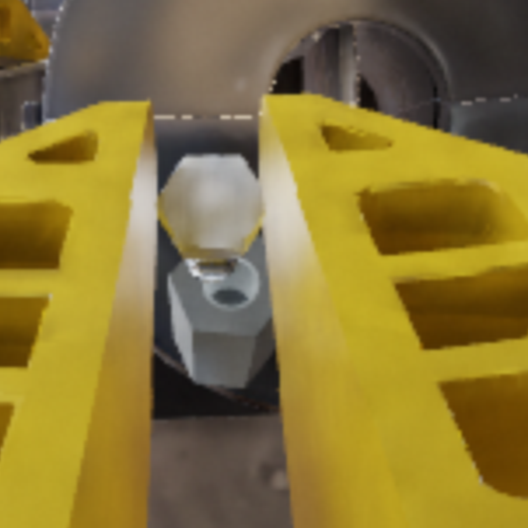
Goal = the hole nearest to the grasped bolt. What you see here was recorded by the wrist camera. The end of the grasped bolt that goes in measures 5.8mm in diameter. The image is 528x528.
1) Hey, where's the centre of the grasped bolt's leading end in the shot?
[211, 260]
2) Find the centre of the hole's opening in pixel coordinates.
[230, 282]
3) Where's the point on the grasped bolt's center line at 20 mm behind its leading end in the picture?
[212, 213]
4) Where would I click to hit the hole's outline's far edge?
[232, 259]
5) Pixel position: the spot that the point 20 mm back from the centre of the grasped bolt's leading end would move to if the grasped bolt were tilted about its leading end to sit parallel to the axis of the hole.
[213, 202]
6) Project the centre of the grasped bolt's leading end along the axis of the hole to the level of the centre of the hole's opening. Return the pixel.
[210, 298]
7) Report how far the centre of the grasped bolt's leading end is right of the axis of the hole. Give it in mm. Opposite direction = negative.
-2.6
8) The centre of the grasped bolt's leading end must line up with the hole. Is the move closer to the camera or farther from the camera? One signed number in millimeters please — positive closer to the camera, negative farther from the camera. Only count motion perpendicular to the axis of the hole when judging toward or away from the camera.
-2.4
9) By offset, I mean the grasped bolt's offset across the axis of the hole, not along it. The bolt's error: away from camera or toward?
Toward the camera.
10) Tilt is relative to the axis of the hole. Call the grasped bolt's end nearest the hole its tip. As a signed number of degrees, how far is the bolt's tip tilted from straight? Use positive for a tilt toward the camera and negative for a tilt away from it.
-3°
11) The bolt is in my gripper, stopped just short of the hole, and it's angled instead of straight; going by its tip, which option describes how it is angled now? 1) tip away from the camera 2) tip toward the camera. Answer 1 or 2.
1
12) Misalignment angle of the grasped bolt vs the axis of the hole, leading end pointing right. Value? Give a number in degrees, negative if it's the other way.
0
